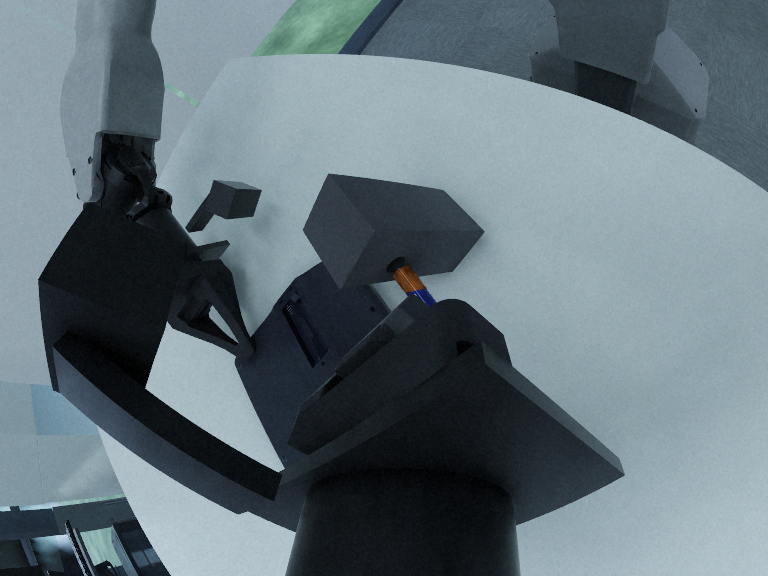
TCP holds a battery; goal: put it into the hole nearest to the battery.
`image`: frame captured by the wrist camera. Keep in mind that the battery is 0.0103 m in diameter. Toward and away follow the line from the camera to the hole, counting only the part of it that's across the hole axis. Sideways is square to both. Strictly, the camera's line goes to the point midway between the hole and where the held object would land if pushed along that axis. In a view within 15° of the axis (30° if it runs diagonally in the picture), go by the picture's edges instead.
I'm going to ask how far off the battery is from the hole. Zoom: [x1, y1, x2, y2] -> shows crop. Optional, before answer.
[350, 230, 450, 330]
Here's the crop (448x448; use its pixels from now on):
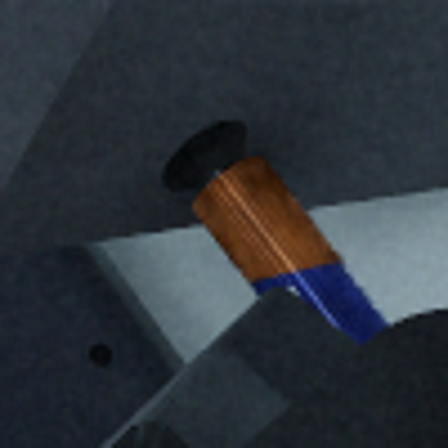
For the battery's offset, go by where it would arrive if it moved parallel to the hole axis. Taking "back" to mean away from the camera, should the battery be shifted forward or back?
forward
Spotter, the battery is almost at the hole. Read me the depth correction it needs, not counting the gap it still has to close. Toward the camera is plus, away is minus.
+5.3 mm
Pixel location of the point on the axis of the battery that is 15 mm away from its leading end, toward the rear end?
(298, 275)
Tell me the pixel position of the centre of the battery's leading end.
(220, 174)
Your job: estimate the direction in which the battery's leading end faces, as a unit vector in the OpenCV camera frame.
[-0.58, -0.78, 0.24]
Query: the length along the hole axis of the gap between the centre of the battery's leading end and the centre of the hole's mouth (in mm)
0.5
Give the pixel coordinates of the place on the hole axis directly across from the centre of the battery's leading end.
(207, 158)
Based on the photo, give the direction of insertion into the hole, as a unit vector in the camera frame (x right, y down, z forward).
[-0.53, -0.74, 0.42]
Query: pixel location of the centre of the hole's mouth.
(205, 155)
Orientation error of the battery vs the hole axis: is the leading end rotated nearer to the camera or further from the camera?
Nearer
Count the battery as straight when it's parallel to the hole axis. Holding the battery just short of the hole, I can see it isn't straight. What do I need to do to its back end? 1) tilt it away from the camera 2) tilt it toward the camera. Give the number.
2
